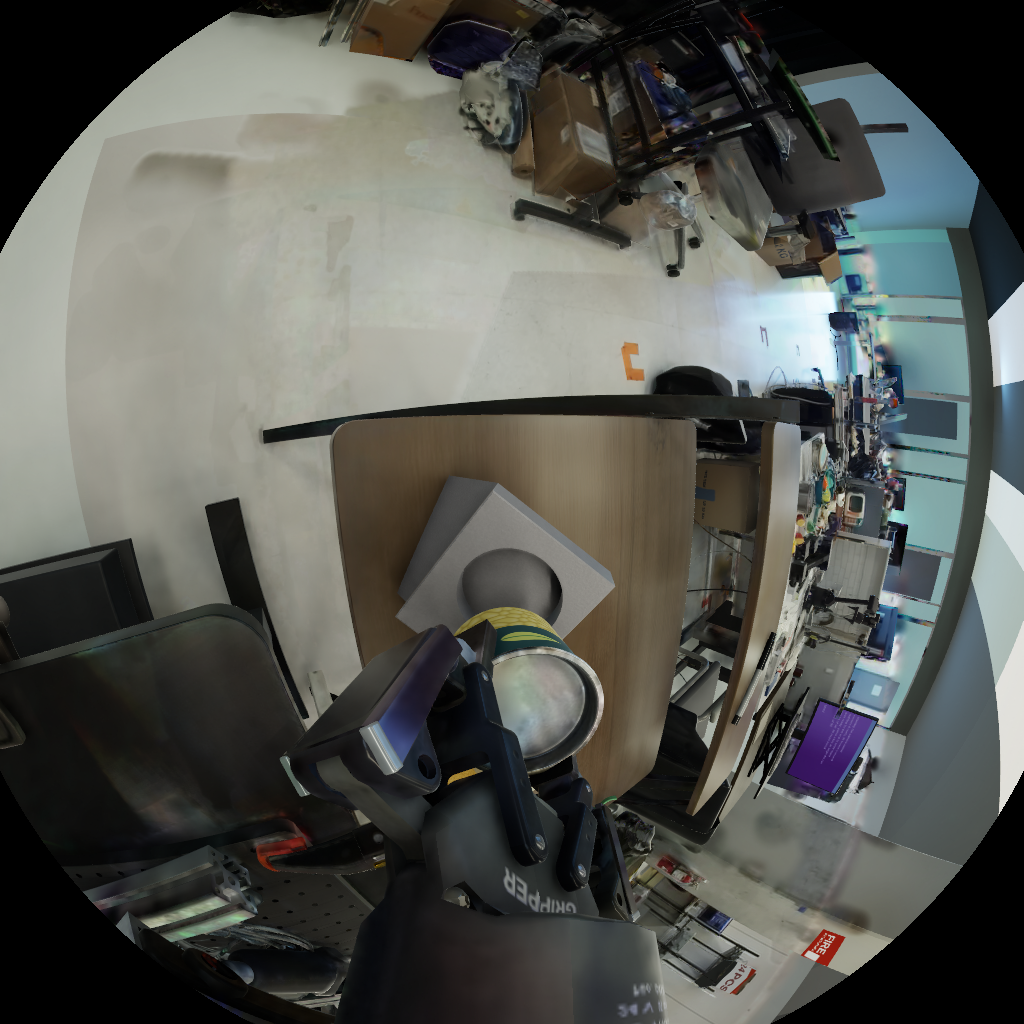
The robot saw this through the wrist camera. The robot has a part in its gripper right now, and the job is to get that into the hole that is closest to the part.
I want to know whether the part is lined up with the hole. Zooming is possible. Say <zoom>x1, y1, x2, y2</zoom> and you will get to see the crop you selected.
<zoom>340, 440, 640, 740</zoom>
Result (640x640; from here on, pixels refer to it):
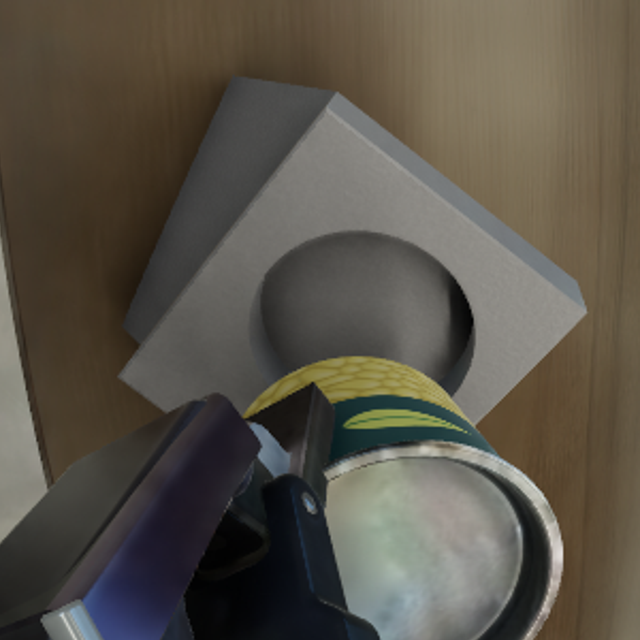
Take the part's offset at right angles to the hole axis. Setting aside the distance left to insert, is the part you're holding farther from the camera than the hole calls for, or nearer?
Farther
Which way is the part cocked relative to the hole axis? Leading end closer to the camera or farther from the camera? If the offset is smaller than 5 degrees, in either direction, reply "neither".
farther
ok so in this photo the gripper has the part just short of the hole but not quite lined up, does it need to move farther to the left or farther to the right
farther to the left
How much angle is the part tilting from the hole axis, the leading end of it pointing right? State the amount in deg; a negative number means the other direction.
-15
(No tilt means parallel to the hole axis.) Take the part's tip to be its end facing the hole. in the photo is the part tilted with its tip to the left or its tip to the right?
left
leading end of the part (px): [349, 473]
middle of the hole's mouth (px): [360, 338]
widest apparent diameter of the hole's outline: 228 px
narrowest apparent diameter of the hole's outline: 200 px
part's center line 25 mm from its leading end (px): [370, 520]
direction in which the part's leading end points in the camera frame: [-0.20, -0.08, 0.98]
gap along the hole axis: 37.2 mm
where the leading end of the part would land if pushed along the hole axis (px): [364, 398]
